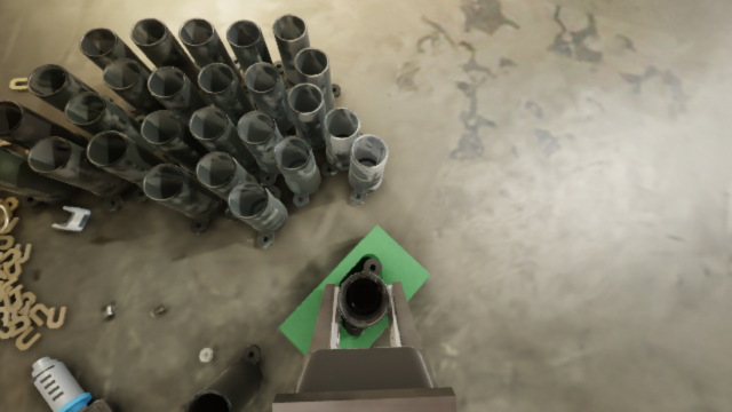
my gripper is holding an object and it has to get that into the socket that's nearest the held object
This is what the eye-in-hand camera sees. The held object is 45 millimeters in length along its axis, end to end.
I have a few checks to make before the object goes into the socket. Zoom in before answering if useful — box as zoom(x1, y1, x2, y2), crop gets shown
zoom(270, 210, 440, 380)
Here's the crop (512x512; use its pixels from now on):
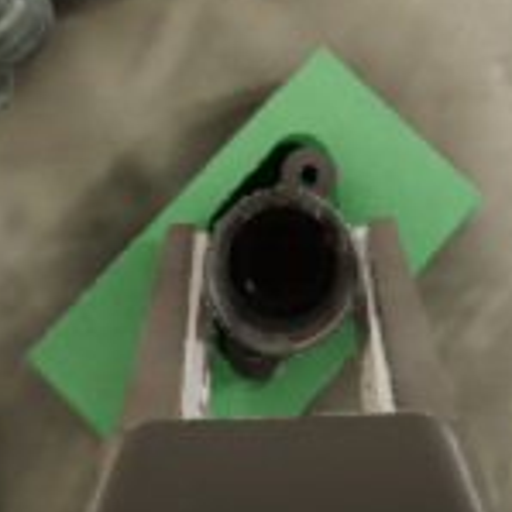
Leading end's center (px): (282,259)
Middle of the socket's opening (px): (274,258)
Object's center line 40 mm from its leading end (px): (282,268)
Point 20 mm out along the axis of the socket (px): (279,265)
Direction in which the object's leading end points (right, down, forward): [0.00, 0.27, 0.96]
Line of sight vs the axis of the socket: 4 degrees

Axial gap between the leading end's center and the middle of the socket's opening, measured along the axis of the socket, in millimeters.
Can't tell exactly from nearly end-on: about 0 to 8 mm. A side view would settle it.
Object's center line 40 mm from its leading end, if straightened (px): (299,277)
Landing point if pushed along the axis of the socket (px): (282,258)
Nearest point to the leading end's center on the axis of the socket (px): (274,258)

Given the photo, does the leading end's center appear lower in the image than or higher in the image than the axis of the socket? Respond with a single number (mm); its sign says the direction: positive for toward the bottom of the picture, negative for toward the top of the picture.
0

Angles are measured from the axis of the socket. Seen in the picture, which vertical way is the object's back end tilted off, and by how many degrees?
Up, 2°

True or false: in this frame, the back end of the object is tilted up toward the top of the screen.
True

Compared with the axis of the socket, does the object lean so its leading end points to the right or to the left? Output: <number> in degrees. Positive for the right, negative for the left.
3

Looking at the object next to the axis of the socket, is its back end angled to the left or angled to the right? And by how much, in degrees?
Left, 3 degrees
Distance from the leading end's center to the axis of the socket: 2 mm
